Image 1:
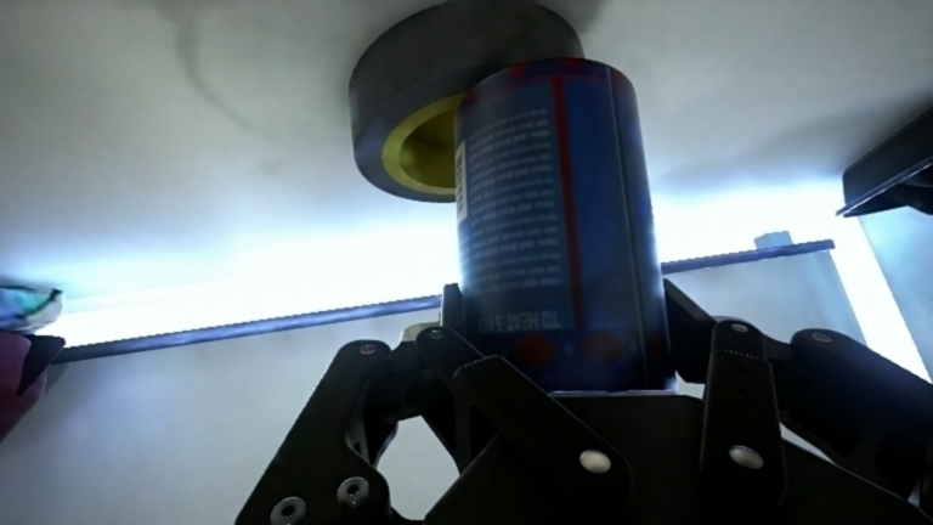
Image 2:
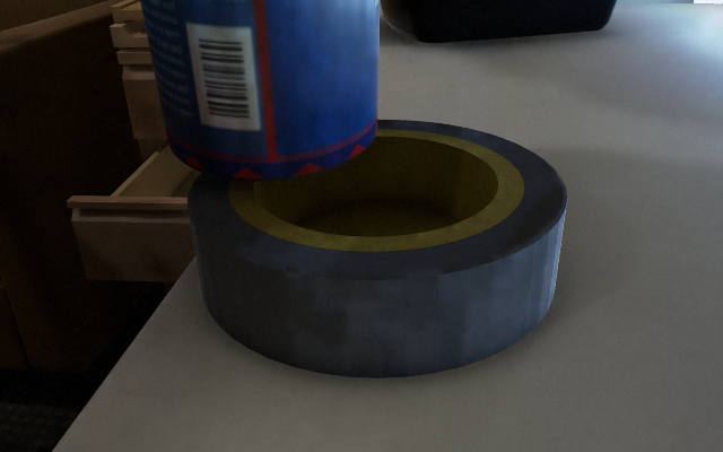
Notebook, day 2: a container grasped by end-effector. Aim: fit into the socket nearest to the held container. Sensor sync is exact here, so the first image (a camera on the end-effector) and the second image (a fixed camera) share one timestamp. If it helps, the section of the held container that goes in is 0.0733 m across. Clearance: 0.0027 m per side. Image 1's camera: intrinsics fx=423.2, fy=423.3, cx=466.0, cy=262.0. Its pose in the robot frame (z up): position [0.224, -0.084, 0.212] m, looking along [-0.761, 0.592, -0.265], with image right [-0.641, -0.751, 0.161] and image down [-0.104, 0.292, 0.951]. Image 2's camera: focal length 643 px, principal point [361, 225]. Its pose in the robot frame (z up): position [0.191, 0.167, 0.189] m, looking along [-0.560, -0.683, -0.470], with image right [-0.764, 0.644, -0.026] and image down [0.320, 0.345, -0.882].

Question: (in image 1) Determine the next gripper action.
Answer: Tilt the container's back end 8° right, pivoting on its leading end. Shift the container 31.5 mm left and 29.7 mm away from the camera. Then push it straight in.
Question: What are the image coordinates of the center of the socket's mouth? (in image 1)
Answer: [477, 152]
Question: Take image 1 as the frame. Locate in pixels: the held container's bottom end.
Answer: [542, 118]
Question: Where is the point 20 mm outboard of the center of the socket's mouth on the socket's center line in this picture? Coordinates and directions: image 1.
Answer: [484, 188]
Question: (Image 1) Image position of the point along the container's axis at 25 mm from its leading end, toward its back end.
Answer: [546, 173]
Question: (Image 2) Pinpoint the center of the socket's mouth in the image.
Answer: [375, 178]
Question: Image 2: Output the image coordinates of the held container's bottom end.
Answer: [274, 129]
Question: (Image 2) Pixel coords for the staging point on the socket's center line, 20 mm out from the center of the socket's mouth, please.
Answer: [374, 119]
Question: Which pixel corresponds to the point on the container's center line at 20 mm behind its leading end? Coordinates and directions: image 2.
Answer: [269, 75]
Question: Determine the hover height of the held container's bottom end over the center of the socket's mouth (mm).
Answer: 8.8 mm
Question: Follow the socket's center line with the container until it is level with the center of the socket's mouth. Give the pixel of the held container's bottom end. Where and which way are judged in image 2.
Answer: [276, 152]
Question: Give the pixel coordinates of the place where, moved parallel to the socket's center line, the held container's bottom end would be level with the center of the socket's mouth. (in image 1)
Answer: [537, 100]
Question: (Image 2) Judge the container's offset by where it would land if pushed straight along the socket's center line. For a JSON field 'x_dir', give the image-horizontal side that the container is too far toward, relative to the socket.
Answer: left
